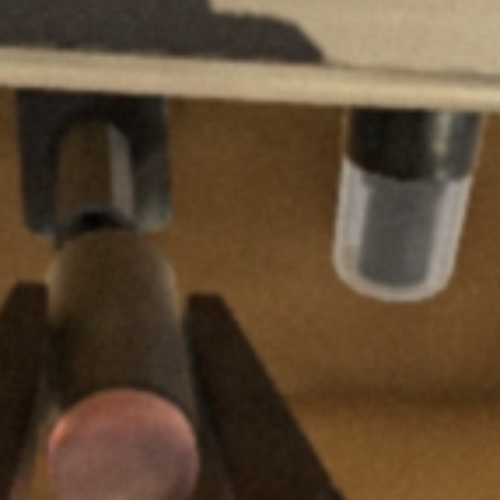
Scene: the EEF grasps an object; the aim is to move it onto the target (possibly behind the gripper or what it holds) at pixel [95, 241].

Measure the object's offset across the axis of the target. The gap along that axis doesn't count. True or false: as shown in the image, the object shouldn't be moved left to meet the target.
False
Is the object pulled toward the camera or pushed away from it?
pulled
